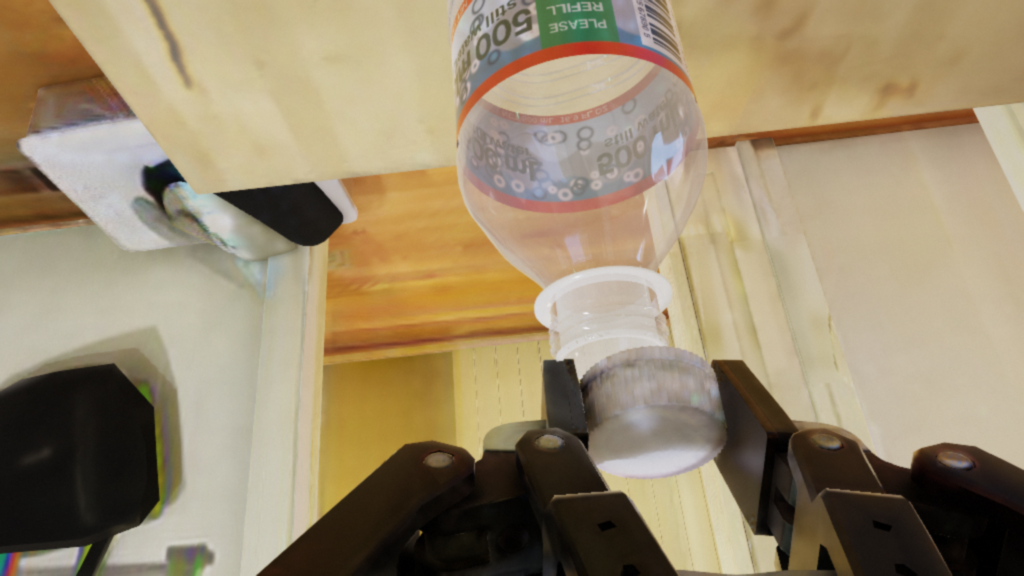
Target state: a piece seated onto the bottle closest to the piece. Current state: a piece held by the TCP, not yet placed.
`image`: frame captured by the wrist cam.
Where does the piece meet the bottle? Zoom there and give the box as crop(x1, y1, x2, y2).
crop(500, 220, 830, 550)
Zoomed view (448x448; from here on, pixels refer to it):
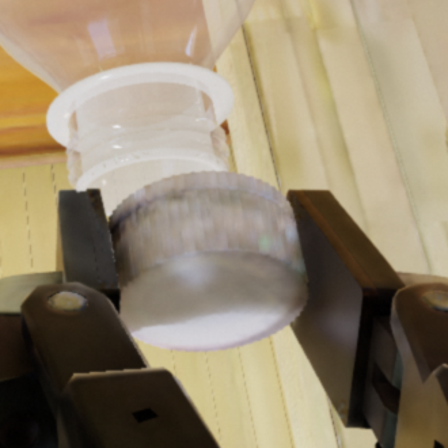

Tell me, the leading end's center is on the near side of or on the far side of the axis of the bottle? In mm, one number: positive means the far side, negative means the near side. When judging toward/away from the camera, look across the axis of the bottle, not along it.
2

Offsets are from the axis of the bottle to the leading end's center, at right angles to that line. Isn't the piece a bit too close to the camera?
No

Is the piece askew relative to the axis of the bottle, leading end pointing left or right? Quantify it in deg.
right, 1°

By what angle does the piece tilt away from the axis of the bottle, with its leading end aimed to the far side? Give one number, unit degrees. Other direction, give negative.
15

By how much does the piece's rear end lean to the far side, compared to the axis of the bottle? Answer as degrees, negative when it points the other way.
-15

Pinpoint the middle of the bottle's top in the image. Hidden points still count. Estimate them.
(151, 188)

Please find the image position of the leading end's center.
(197, 227)

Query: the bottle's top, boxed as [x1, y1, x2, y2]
[75, 155, 228, 218]

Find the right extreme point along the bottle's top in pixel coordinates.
(228, 177)

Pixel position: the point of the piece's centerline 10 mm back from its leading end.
(206, 280)

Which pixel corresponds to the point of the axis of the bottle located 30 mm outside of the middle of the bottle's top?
(180, 371)

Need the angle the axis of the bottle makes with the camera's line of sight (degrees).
67°

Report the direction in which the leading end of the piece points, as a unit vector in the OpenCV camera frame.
[-0.01, -0.73, 0.69]

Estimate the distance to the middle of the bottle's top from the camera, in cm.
16.9 cm

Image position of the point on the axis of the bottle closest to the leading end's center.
(158, 228)

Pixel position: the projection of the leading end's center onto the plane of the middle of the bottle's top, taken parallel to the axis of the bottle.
(191, 188)
